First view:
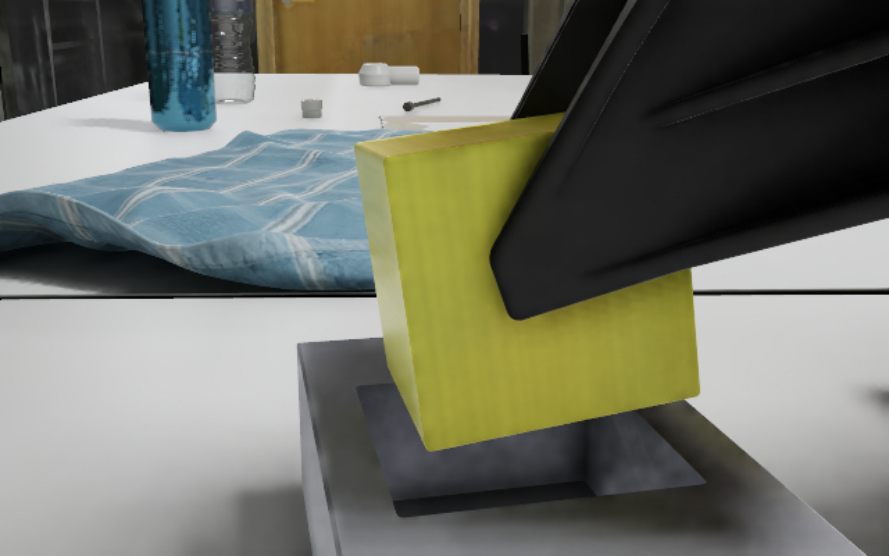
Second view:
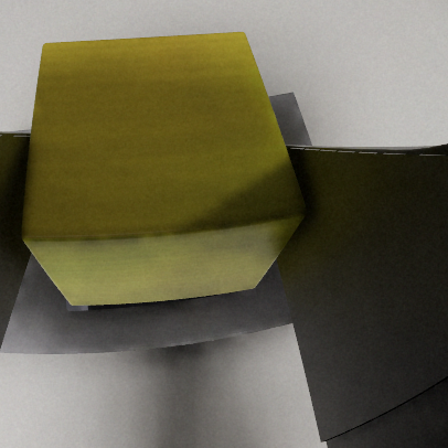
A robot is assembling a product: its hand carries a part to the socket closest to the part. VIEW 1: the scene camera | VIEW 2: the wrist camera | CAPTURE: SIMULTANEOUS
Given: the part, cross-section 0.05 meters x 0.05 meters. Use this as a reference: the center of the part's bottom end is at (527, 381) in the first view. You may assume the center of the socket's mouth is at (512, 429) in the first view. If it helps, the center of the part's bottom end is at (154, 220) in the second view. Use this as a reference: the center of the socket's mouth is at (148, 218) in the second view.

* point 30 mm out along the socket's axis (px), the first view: (516, 284)
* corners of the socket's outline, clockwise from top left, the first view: (355, 385), (591, 367), (708, 483), (398, 518)
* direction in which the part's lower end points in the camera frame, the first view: [0.13, 0.97, 0.22]
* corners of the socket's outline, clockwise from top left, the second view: (61, 151), (218, 130), (253, 288), (66, 311)
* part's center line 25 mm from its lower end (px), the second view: (154, 179)
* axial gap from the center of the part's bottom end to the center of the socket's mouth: 9 mm
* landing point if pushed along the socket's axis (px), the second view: (157, 228)
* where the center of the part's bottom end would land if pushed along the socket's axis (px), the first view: (526, 422)
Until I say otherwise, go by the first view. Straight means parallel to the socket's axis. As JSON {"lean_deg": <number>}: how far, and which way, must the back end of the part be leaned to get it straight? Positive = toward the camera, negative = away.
{"lean_deg": 3}
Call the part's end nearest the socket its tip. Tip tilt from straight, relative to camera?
3° toward the camera.
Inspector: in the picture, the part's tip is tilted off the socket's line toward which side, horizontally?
Right
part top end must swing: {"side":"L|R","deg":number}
{"side":"R","deg":8}
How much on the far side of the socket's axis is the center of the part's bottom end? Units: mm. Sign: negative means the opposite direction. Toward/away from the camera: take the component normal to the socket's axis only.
3
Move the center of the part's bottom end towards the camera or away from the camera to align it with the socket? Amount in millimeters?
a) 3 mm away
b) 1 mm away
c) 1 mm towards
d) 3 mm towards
d
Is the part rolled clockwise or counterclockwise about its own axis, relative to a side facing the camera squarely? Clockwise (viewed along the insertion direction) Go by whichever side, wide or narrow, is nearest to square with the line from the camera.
counterclockwise
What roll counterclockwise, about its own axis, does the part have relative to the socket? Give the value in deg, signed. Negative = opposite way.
-1
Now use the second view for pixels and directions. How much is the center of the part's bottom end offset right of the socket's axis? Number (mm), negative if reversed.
2
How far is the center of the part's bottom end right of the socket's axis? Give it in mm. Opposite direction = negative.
2
